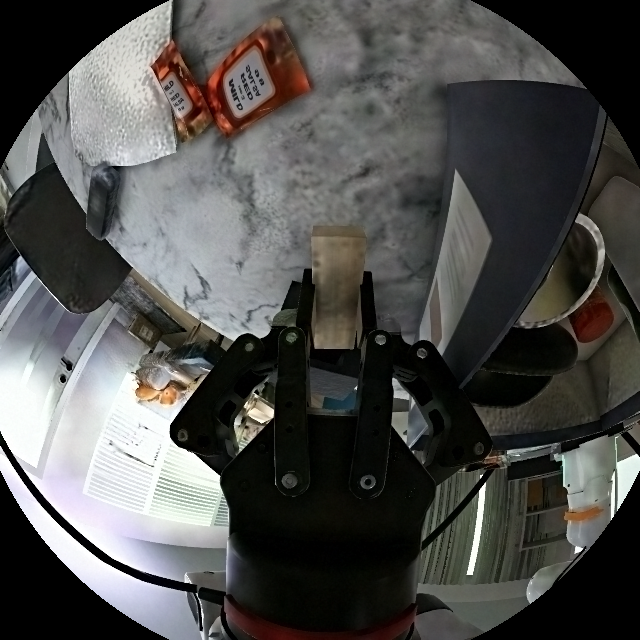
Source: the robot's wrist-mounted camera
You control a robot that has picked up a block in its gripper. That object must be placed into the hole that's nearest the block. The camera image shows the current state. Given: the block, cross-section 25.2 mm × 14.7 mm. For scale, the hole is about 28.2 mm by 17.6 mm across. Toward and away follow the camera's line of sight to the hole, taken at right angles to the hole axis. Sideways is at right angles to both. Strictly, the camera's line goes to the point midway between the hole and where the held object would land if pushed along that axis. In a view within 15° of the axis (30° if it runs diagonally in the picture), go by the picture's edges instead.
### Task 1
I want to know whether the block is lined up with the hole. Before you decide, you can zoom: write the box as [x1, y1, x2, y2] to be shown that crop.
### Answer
[230, 180, 480, 430]
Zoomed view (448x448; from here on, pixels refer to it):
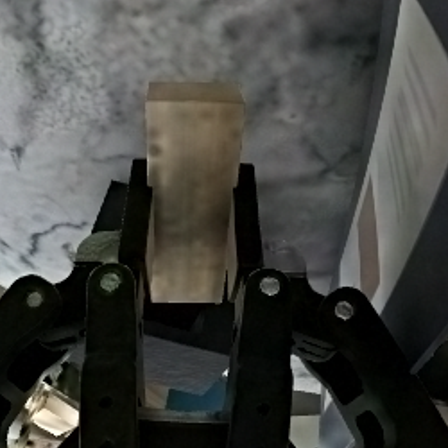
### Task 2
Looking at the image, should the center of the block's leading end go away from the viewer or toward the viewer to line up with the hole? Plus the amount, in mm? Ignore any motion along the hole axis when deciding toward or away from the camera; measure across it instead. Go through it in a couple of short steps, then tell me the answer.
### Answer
Leading end at (186, 288), hole at (172, 308)
Gap along the axis ≈ 27.7 mm
Pushed straight in, it lands at (171, 321)
Its miss has a component of 12.5 px toward the viewer
Scale that way ≈ 2.05 px/mm
Offset = 12.5 / 2.05 = 6.1 mm
Answer: away, 6.1 mm
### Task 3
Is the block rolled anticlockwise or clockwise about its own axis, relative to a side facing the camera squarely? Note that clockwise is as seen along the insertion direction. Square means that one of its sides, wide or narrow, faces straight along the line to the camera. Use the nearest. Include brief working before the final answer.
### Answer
Across its leading end, its midline runs from (152, 288) to (220, 288)
Square to the camera, that would run from (152, 286) to (220, 290)
So it's rolled about 3° anticlockwise
Answer: anticlockwise
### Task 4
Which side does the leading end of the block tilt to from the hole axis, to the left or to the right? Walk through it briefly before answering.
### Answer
Leading end at (186, 288)
50 mm back along its center line: (191, 171)
If it were straight, that would be at (227, 198)
The difference has a component of 43.9 px to the left
At about 3.5 px/mm, that's 43.9 / 3.5 = 12.5 mm
Its tail end leans asin(12.5 / 50) = 14° that way, so its leading end points to the right
Answer: right
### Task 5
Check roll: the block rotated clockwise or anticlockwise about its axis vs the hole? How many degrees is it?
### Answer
anticlockwise, 9 degrees
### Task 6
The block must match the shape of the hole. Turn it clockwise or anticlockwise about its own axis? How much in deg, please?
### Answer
clockwise, 9 degrees
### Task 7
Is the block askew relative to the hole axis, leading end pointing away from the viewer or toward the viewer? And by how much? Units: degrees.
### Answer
toward, 8 degrees
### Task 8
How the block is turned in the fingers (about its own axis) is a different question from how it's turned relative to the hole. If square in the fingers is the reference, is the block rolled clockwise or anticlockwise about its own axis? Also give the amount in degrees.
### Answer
anticlockwise, 2 degrees
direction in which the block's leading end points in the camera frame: [0.01, 0.74, 0.67]
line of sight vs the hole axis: 30 degrees
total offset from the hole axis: 6.3 mm
